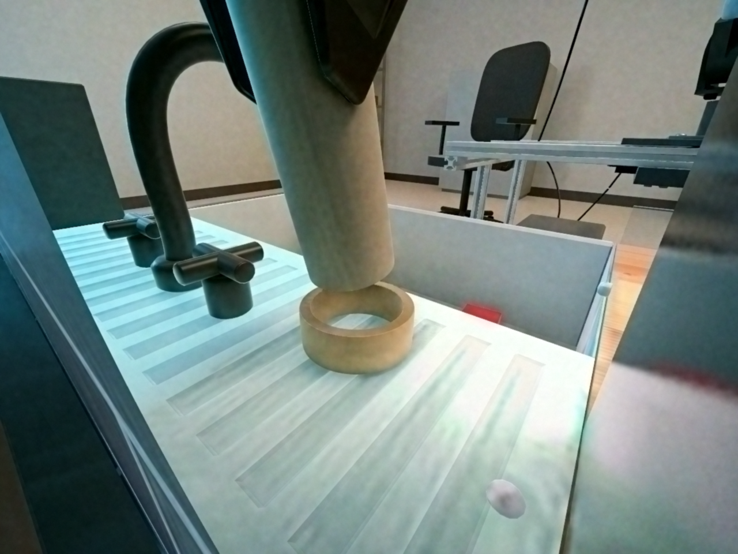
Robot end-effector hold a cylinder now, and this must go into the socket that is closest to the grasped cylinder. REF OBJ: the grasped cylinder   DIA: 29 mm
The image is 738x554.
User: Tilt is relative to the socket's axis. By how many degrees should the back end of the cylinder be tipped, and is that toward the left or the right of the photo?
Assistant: 10°, toward the right.
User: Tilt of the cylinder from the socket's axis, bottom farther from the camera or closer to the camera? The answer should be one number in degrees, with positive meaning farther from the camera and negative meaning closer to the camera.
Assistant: 8
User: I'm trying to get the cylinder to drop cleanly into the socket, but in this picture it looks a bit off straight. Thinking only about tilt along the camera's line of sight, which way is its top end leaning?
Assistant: Toward the camera
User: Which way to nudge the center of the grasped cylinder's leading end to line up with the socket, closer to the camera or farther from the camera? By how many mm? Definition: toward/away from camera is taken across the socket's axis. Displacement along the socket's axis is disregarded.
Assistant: closer, 0.6 mm
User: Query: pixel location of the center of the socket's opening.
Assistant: x=357, y=302
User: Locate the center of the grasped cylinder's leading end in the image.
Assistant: x=351, y=266
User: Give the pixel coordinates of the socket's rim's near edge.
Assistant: x=357, y=329
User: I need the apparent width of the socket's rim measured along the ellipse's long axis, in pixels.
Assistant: 93 px
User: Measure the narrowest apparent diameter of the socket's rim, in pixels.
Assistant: 46 px
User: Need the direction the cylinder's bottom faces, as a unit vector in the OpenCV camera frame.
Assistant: [0.15, 0.83, 0.54]
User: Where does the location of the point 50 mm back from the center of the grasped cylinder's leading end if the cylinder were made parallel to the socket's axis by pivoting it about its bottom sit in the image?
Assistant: x=349, y=96
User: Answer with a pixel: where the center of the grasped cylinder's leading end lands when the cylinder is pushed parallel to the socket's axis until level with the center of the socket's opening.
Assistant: x=352, y=302
